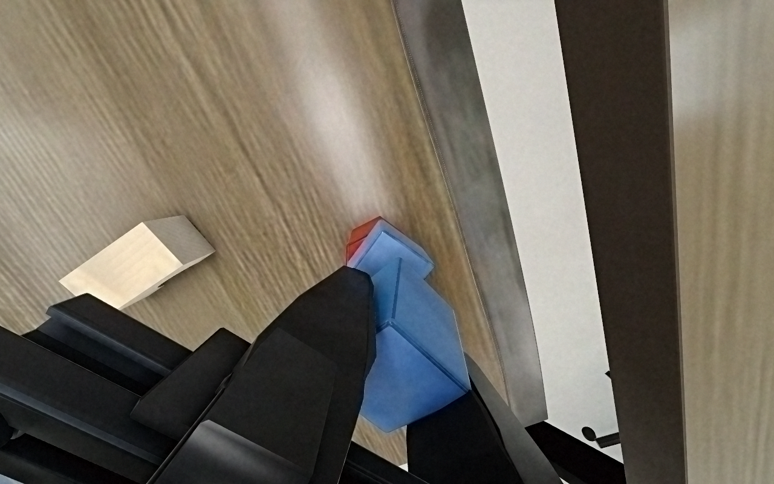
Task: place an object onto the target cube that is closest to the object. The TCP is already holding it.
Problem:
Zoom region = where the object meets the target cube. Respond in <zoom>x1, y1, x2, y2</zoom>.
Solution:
<zoom>260, 160, 550, 450</zoom>
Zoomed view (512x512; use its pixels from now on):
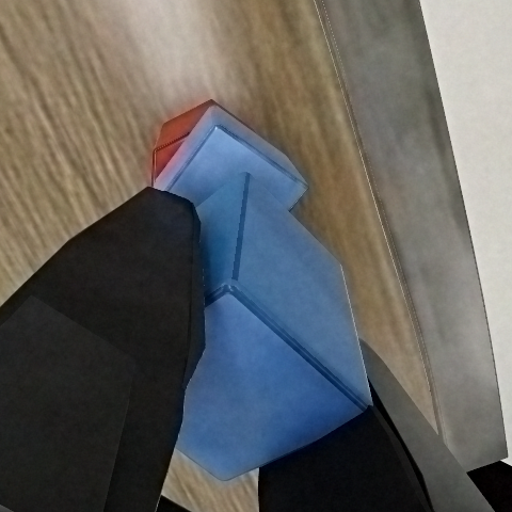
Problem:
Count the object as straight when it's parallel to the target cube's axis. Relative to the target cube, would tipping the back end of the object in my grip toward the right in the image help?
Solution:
Yes
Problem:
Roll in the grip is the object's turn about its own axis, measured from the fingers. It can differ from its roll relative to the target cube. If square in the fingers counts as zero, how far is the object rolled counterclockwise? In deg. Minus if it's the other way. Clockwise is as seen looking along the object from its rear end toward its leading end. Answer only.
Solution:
-8
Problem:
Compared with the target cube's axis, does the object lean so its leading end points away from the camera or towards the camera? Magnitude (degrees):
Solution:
7 degrees towards
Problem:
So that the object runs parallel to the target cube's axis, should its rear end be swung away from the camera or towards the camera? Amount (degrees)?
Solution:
7 degrees towards
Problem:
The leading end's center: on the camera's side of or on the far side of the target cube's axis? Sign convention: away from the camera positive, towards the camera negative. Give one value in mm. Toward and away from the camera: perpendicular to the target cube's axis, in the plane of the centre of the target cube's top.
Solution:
5.8
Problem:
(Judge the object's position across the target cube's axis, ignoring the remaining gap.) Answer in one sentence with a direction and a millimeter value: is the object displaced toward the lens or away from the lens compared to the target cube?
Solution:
It is displaced 5.8 mm away from the lens.
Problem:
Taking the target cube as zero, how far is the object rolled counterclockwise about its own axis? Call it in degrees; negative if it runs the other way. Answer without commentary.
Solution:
-9
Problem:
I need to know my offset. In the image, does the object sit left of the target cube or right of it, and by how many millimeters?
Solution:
Right of it, 0.7 mm
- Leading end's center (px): x=241, y=259
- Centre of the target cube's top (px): x=226, y=204
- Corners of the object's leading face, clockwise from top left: x=141, y=250, x=245, y=167, x=345, y=268, x=237, y=334
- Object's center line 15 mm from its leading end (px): x=234, y=316
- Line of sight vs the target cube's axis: 23 degrees
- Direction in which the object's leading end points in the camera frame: [0.11, -0.39, 0.91]
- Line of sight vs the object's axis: 39 degrees
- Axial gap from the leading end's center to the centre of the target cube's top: 15.5 mm
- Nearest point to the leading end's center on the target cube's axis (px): x=232, y=234
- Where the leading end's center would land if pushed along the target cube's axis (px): x=234, y=225
